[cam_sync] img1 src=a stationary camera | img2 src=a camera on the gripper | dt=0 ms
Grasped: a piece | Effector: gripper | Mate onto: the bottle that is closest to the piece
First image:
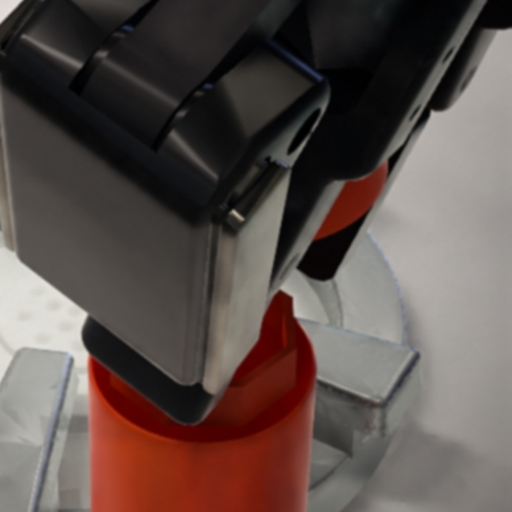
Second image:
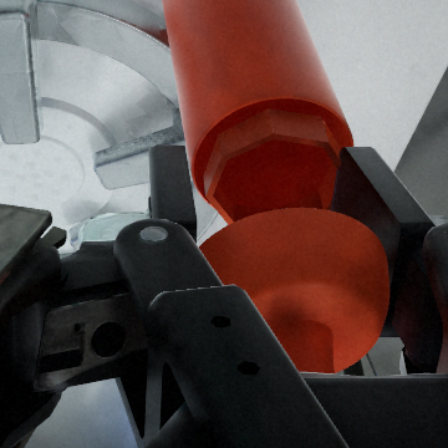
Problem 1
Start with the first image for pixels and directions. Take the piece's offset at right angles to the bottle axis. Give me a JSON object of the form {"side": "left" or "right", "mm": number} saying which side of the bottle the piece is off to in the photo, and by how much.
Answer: {"side": "right", "mm": 8.3}
